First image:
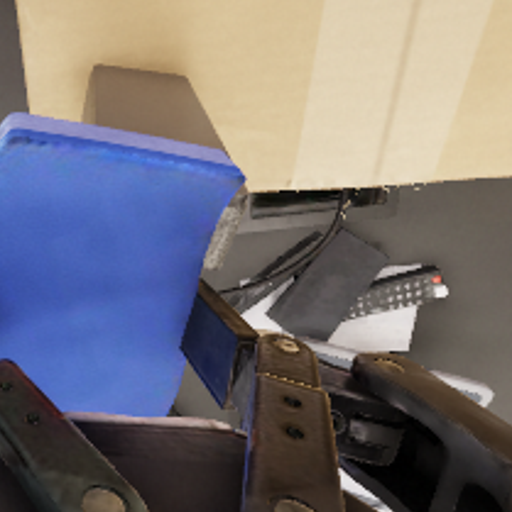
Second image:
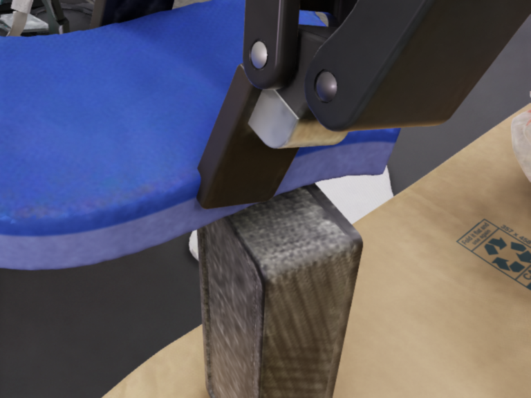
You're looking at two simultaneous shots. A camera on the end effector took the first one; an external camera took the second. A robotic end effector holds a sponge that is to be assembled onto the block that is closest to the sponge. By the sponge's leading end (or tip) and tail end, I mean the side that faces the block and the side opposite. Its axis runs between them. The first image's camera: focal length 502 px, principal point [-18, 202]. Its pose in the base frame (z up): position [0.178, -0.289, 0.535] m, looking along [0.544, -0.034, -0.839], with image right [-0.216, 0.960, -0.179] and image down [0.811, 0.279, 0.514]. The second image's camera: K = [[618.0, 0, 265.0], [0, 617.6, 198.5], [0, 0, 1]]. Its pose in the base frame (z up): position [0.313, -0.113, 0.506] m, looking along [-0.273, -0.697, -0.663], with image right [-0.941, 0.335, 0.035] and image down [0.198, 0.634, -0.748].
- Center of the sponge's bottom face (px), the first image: [76, 281]
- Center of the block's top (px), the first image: [160, 224]
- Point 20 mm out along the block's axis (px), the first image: [167, 261]
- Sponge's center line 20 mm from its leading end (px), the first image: [84, 320]
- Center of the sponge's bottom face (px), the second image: [174, 138]
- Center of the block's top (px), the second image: [273, 199]
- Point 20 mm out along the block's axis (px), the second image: [277, 142]
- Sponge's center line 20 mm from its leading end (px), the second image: [179, 81]
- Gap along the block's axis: 12 mm
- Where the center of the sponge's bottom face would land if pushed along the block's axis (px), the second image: [176, 170]
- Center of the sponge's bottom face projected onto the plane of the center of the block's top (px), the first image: [77, 259]
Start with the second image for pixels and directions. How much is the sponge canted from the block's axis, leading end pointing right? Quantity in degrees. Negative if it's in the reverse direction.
-7
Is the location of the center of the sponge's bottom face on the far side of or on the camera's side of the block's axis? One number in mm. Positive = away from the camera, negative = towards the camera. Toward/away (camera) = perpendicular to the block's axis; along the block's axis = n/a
13
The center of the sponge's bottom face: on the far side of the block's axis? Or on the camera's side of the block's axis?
Far side
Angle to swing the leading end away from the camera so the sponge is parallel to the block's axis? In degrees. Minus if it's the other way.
-5
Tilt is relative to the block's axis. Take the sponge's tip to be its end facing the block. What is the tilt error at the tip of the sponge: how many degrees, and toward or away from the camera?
5° away from the camera
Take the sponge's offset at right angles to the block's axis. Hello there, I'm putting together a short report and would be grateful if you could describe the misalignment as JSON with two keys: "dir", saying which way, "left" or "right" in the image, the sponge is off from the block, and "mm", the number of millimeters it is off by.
{"dir": "left", "mm": 28}
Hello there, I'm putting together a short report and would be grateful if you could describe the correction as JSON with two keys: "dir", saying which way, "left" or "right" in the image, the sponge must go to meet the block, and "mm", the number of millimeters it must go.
{"dir": "right", "mm": 28}
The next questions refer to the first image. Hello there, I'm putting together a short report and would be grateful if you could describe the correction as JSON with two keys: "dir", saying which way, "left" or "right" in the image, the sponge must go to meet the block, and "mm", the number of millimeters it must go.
{"dir": "right", "mm": 29}
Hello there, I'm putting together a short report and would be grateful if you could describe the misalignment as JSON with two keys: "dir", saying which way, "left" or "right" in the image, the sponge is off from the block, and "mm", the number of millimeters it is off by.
{"dir": "left", "mm": 29}
